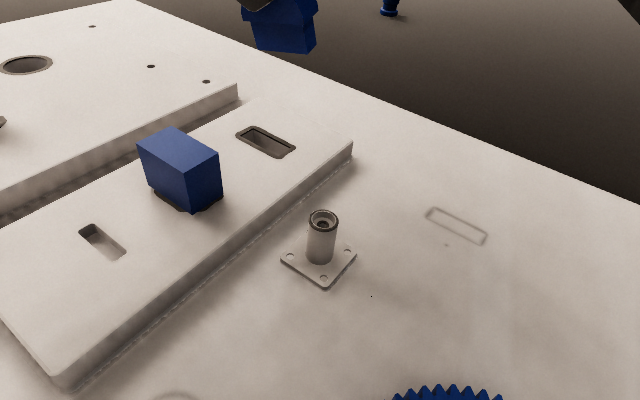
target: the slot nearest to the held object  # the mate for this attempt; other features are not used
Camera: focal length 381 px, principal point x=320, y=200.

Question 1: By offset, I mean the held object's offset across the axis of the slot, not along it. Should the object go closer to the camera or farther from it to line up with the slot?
Closer
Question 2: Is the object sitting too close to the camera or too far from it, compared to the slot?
Too far
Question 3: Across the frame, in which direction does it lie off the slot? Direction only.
right
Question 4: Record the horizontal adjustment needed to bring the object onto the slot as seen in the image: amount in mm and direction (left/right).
7.4 mm left
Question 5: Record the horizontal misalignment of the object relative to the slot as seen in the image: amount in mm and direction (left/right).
7.4 mm right
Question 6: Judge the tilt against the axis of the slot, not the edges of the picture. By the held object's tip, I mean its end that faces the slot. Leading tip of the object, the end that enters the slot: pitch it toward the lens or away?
Toward the lens
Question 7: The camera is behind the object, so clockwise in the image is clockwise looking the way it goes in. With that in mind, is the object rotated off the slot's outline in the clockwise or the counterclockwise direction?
It's rotated off in the counterclockwise direction.
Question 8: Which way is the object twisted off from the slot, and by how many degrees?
Counterclockwise, 11.2°
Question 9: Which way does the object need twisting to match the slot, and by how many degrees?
Clockwise, 11.2°
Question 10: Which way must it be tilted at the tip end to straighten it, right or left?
left
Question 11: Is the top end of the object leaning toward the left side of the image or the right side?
Left side
